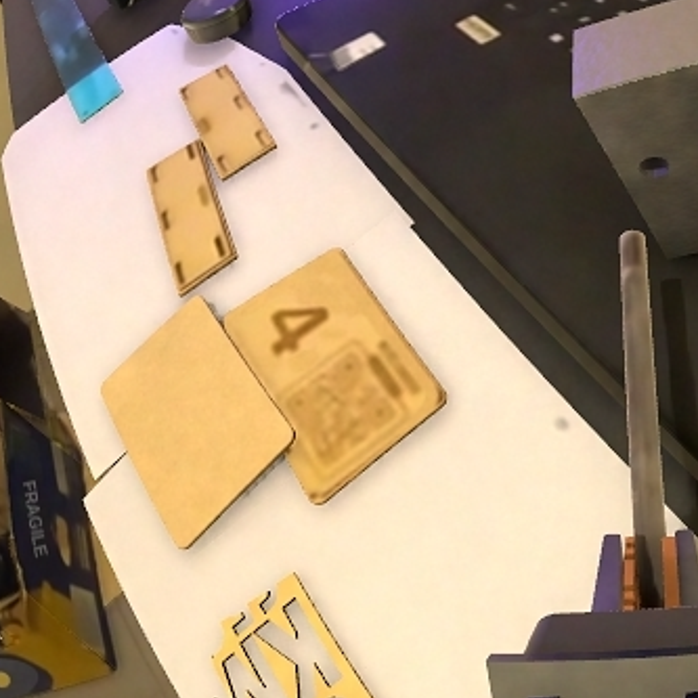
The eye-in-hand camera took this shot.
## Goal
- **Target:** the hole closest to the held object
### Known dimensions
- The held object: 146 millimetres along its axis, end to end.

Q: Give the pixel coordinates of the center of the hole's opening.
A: x=654, y=167
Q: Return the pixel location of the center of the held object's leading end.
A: x=632, y=238
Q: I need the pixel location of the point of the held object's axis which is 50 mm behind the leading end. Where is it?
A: x=640, y=378
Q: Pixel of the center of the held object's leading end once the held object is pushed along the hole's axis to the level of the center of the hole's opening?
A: x=627, y=164
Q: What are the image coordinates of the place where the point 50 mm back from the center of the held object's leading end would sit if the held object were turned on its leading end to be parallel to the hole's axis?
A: x=641, y=385
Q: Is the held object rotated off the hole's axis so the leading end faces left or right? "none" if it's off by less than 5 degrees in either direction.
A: none
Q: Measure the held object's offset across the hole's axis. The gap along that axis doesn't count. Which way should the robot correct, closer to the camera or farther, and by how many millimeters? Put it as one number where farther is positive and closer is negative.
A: +3 mm
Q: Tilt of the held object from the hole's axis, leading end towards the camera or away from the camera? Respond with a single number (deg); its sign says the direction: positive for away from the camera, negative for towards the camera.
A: 5
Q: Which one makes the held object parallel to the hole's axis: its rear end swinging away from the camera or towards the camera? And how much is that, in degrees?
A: away, 5 degrees
